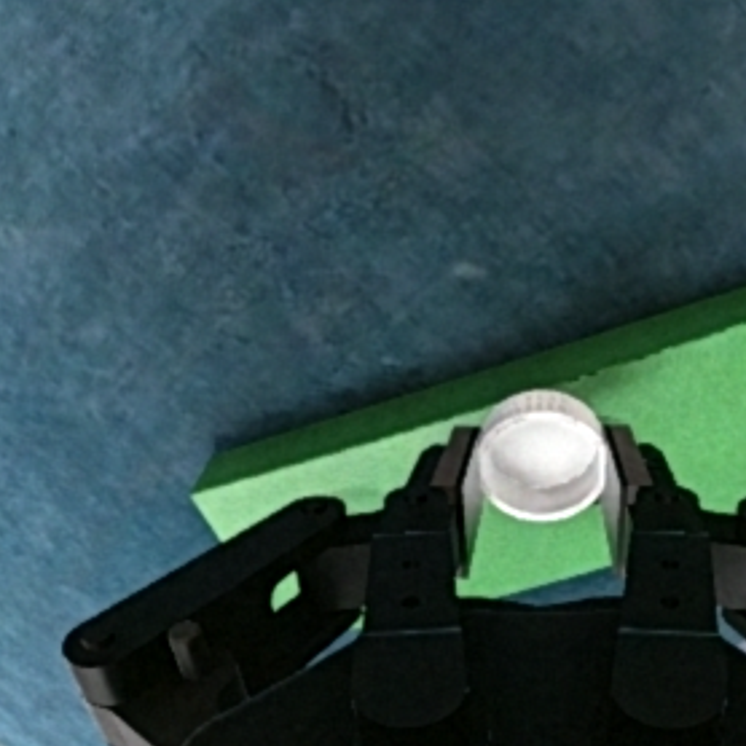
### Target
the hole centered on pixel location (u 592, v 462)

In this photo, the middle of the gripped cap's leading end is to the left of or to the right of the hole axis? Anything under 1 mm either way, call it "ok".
Left

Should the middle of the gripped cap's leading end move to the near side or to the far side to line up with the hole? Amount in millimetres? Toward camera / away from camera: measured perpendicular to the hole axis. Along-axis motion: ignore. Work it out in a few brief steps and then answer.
Leading end at (542, 439), hole at (592, 462)
Gap along the axis ≈ 20.1 mm
Pushed straight in, it lands at (535, 402)
Its miss has a component of 72.4 px to the near side
Scale that way ≈ 2.84 px/mm
Offset = 72.4 / 2.84 = 25.5 mm
Answer: Far side, 25.5 mm

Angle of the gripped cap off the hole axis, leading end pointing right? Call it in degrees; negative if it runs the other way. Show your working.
Leading end at (542, 439)
10 mm back along its center line: (542, 462)
If it were straight, that would be at (546, 461)
The difference has a component of 4.1 px left
At about 4.08 px/mm, that's 4.1 / 4.08 = 1.0 mm
Its rear end leans asin(1.0 / 10) = 6° that way, so its leading end points right
Answer: +6

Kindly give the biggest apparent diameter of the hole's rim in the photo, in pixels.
108 px

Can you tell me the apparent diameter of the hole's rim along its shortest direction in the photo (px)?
87 px

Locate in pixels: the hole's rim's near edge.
(582, 417)

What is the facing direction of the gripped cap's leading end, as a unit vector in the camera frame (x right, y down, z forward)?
[0.02, -0.42, 0.91]

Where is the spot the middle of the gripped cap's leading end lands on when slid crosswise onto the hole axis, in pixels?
(603, 502)
